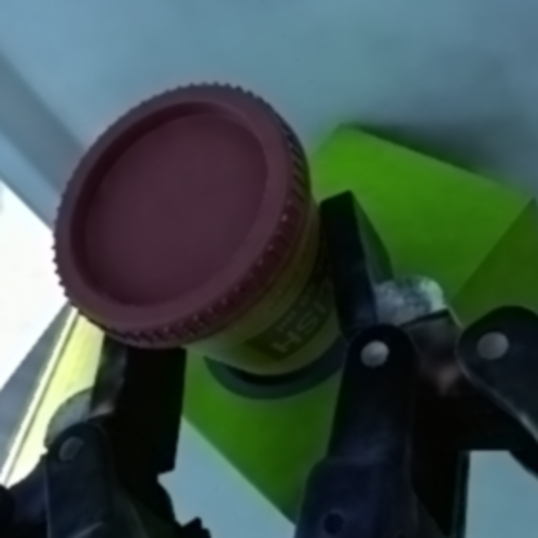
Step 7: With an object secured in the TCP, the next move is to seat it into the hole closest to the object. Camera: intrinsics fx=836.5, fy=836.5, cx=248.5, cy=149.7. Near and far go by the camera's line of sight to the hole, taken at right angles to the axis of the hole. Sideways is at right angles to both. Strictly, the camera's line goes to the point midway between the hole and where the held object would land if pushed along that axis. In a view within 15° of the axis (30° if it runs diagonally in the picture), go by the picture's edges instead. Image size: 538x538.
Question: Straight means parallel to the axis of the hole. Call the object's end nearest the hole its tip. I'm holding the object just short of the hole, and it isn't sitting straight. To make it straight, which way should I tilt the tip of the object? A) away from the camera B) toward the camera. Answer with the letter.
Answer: B
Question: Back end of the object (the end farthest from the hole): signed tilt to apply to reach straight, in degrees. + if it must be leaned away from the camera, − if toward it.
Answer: 11°
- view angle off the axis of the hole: 43 deg
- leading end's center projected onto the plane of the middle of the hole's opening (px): (309, 334)
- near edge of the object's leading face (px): (325, 352)
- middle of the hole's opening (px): (286, 308)
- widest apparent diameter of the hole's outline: 170 px
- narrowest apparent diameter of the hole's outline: 126 px
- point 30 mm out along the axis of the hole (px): (230, 238)
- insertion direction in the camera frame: [0.46, 0.65, 0.60]
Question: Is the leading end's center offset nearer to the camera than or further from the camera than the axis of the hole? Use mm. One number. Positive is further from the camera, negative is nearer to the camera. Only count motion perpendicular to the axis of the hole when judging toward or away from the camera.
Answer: -11
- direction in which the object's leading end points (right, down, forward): [0.44, 0.49, 0.75]
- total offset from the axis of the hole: 11 mm
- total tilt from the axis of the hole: 12 deg
